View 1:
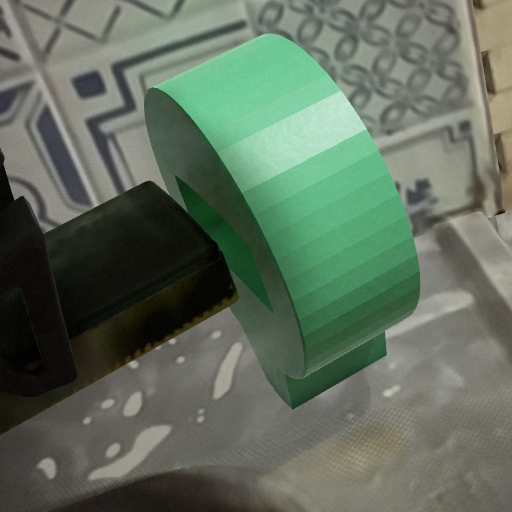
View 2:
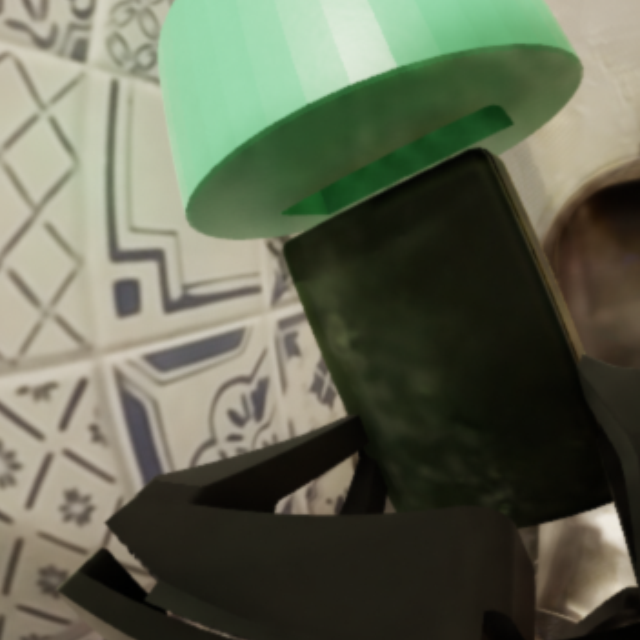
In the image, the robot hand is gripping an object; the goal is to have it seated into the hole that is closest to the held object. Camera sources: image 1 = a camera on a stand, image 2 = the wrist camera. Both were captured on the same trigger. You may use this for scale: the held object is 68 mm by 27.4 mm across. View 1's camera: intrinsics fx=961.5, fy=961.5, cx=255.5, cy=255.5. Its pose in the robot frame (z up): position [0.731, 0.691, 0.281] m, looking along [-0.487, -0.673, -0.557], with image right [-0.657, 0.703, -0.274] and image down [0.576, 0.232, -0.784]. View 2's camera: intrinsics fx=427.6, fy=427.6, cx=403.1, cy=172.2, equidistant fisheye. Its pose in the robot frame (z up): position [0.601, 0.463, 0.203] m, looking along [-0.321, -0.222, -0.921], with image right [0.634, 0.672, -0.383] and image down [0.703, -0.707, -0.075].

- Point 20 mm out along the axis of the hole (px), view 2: (419, 230)
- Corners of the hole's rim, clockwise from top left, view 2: (270, 215), (495, 99), (514, 123), (328, 214)
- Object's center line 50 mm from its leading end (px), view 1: (76, 295)

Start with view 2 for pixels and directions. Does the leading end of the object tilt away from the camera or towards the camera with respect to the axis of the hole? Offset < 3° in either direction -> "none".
none
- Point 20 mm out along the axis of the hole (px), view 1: (173, 261)
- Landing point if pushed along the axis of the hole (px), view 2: (375, 174)
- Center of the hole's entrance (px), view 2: (394, 168)
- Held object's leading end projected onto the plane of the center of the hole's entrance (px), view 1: (211, 223)

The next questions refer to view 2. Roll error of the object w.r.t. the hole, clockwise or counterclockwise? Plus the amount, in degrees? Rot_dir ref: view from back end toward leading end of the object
Clockwise, 0.2°
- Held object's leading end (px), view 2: (384, 198)
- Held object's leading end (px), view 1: (194, 232)

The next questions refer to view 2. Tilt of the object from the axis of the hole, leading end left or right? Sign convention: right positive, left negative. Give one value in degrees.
-1.0

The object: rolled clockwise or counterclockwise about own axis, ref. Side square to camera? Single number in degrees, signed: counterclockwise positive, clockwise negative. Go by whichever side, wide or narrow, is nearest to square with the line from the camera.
22.7
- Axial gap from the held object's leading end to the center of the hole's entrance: 7.6 mm

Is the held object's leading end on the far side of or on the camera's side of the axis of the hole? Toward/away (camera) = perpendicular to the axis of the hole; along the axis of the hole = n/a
Camera's side

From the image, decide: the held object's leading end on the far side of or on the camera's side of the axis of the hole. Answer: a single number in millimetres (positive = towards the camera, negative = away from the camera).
2.4
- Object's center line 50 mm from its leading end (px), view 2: (450, 358)
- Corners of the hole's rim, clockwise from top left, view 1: (171, 168), (248, 242), (274, 314), (196, 233)
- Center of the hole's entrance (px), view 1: (219, 237)
